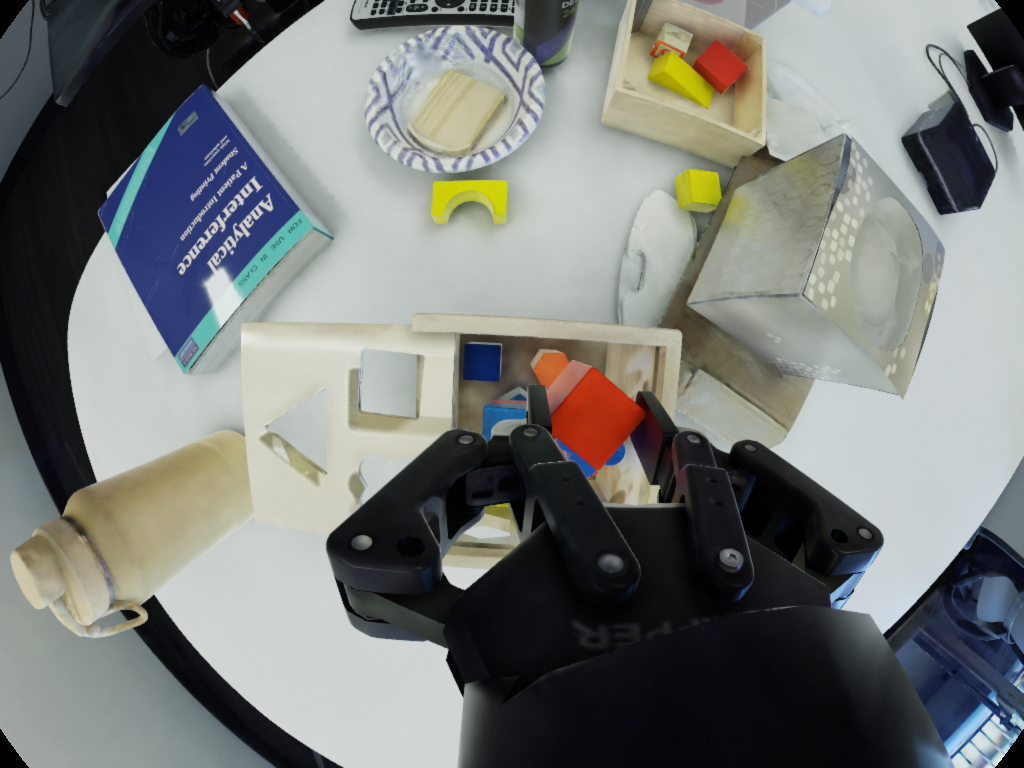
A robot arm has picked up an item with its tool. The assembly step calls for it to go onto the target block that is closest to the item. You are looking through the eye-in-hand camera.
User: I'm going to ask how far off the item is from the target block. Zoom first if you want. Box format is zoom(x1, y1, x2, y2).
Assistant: zoom(520, 330, 650, 460)
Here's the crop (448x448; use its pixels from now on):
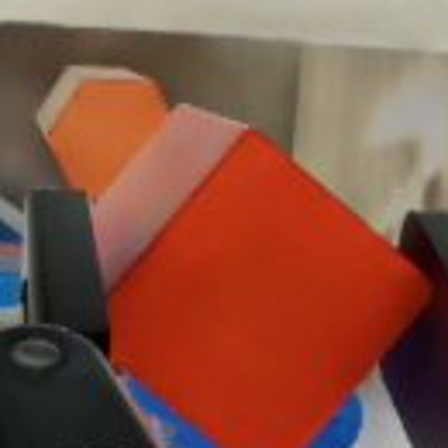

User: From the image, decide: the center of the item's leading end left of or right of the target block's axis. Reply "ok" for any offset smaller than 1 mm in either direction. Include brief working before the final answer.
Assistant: Leading end at [192, 236], target block at [116, 140]
Gap along the axis ≈ 77.4 mm
Pushed straight on, it lands at [135, 173]
Its miss has a component of 19.2 px right
Scale that way ≈ 5.0 px/mm
Offset = 19.2 / 5.0 = 3.8 mm
=> right

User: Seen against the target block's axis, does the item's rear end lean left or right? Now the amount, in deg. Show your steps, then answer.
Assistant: Leading end at [192, 236]
50 mm back along its center line: [255, 296]
If it were straight, that would be at [256, 308]
The difference has a component of 1.4 px left
At about 8.6 px/mm, that's 1.4 / 8.6 = 0.2 mm
Its rear end leans asin(0.2 / 50) = 0° that way
=> 0°

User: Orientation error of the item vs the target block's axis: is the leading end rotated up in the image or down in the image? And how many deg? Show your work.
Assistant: Leading end at [192, 236]
50 mm back along its center line: [255, 296]
If it were straight, that would be at [256, 308]
The difference has a component of 12.0 px up in the image
At about 8.63 px/mm, that's 12.0 / 8.63 = 1.4 mm
Its rear end leans asin(1.4 / 50) = 2° that way, so its leading end points down in the image
=> down, 2°

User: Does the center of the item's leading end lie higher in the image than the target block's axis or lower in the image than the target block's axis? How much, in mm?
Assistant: lower, 6.5 mm

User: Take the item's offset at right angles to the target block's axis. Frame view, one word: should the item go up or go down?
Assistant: up

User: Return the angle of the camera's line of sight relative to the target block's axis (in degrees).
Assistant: 8°

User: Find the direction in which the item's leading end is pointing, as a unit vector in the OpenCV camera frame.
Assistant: [0.00, -0.10, 0.99]
